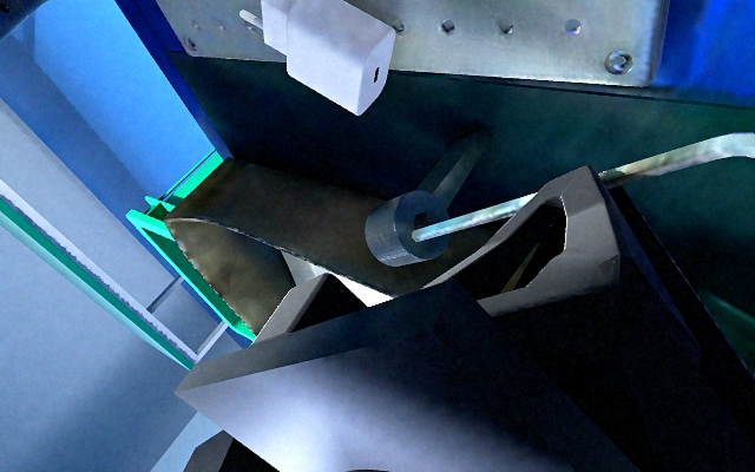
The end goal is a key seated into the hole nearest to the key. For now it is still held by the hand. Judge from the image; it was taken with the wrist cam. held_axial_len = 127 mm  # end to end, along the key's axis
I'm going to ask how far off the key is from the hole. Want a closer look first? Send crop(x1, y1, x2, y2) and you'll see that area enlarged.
crop(370, 190, 490, 310)
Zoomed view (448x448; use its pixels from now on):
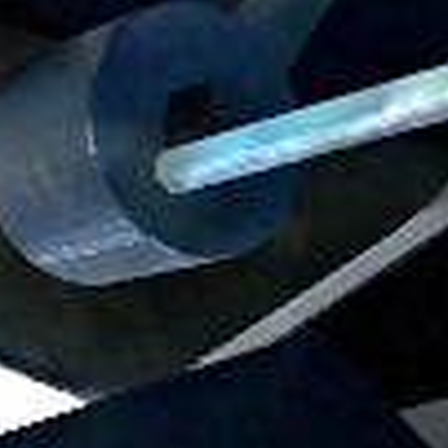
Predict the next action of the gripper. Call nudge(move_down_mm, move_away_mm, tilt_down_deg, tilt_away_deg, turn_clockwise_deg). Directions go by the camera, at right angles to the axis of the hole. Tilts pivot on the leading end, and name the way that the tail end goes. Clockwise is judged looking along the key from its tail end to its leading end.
nudge(-3.8, 6.4, 0, -2, 0)
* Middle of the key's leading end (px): (174, 170)
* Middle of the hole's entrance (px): (200, 128)
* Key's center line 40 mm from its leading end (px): (427, 97)
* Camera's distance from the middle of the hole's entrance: 21.1 cm
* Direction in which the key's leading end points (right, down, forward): [-0.53, 0.17, 0.83]
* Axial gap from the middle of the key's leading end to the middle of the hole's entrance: 1.3 mm
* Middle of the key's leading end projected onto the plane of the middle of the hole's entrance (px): (167, 172)
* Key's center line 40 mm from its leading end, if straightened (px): (419, 101)
